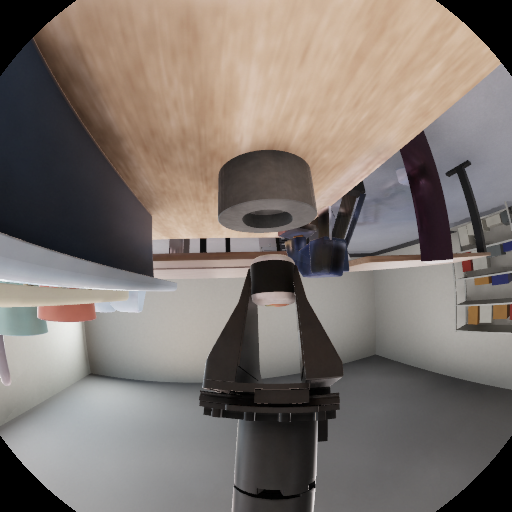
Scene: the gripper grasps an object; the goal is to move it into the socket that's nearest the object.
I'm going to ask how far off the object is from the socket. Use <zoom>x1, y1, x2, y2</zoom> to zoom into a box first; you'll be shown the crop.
<zoom>190, 190, 340, 340</zoom>
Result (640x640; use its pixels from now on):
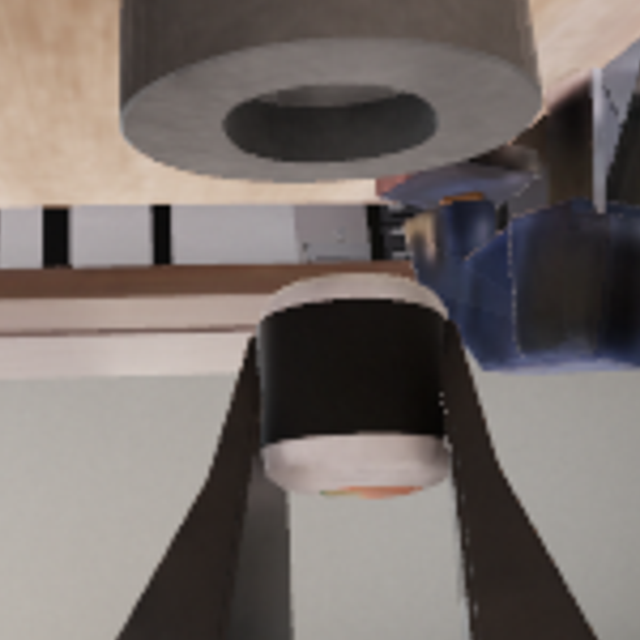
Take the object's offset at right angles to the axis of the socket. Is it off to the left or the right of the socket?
right
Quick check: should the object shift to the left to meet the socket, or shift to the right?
It should shift to the left.
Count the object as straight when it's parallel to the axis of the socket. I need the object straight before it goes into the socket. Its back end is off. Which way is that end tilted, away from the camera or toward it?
Toward the camera.
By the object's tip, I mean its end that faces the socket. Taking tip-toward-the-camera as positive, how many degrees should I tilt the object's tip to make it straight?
10 degrees
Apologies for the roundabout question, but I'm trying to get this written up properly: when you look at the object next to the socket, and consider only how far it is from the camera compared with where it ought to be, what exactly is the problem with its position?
It's too far from the camera
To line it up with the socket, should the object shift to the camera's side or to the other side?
the camera's side
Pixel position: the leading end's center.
[353, 294]
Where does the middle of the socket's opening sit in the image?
[332, 127]
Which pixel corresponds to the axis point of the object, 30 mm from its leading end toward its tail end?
[360, 465]
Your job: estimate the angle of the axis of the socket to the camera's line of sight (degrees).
71 deg
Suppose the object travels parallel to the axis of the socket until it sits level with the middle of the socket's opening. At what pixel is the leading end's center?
[344, 147]
